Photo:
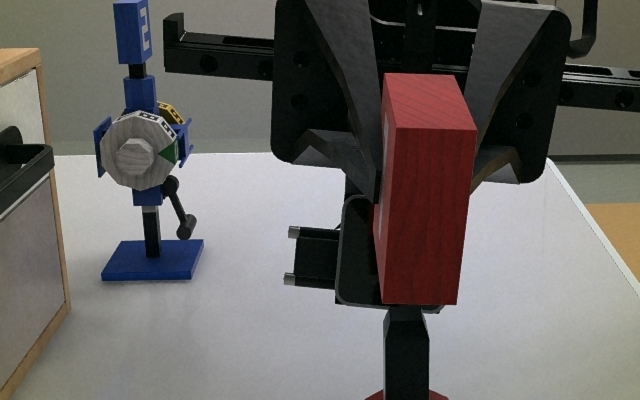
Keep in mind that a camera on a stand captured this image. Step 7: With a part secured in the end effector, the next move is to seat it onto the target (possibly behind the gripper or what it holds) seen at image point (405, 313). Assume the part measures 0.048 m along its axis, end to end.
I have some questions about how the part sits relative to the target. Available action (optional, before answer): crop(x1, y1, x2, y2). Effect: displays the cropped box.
crop(270, 120, 490, 340)
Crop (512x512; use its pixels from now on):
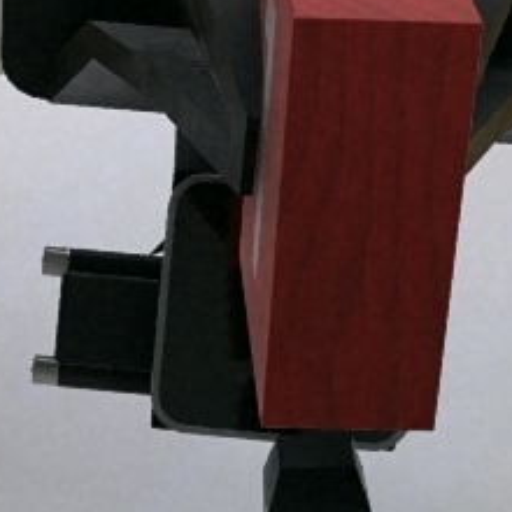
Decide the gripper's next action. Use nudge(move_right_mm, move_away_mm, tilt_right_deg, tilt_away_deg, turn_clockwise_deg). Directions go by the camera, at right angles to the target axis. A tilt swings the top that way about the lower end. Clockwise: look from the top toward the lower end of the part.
nudge(-1.7, -5.3, -4, 7, 7)
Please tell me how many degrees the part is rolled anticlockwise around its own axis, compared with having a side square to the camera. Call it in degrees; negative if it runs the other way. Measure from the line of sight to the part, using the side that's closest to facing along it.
+8
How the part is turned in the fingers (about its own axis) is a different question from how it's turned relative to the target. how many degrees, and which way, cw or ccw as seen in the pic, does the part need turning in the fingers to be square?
5° cw
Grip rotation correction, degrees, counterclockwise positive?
-5°
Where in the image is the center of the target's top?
(314, 451)
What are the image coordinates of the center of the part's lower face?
(330, 338)
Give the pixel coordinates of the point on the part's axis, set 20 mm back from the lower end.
(344, 185)
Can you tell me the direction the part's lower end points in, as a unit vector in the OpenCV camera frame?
[-0.04, 0.90, 0.44]
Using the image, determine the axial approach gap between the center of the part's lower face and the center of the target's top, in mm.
12
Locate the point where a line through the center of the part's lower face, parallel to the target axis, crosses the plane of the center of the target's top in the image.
(329, 431)
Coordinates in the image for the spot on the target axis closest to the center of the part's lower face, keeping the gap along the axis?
(315, 355)
